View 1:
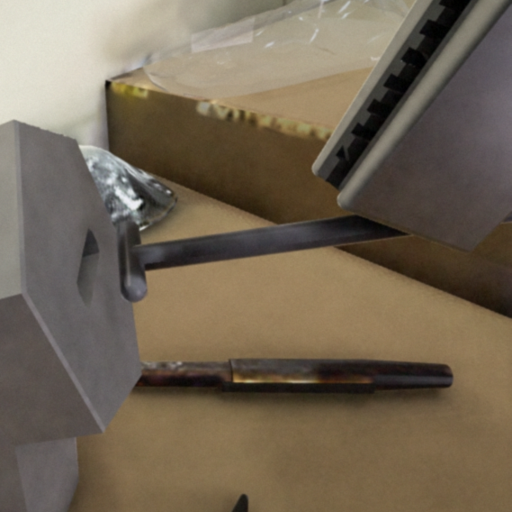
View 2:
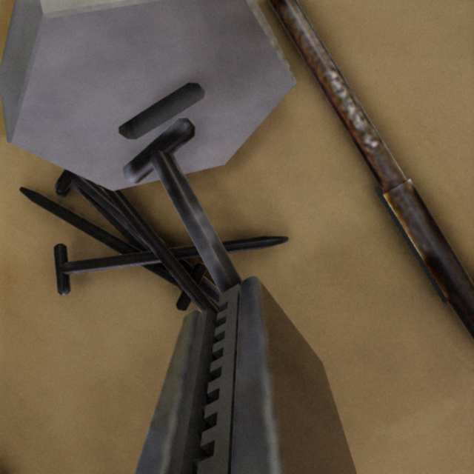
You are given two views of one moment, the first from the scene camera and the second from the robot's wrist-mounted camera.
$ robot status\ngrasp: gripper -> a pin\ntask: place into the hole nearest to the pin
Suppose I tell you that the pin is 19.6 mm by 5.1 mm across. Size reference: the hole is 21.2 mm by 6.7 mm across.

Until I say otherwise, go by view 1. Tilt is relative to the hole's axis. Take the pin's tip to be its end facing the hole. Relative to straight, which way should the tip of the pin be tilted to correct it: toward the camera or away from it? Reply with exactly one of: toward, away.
away
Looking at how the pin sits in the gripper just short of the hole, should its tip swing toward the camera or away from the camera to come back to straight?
Its tip should swing 12° away from the camera.
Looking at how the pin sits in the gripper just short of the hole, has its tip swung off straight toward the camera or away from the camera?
Its tip has swung 12° toward the camera.
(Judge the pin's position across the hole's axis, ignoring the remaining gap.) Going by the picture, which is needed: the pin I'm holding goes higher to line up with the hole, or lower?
higher
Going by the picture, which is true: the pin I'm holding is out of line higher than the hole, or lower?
lower
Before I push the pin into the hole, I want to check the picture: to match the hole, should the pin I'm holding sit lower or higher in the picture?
higher
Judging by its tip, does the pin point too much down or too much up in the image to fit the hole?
up
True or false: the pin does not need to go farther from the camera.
False
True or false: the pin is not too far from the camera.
True
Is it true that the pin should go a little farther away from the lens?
Yes
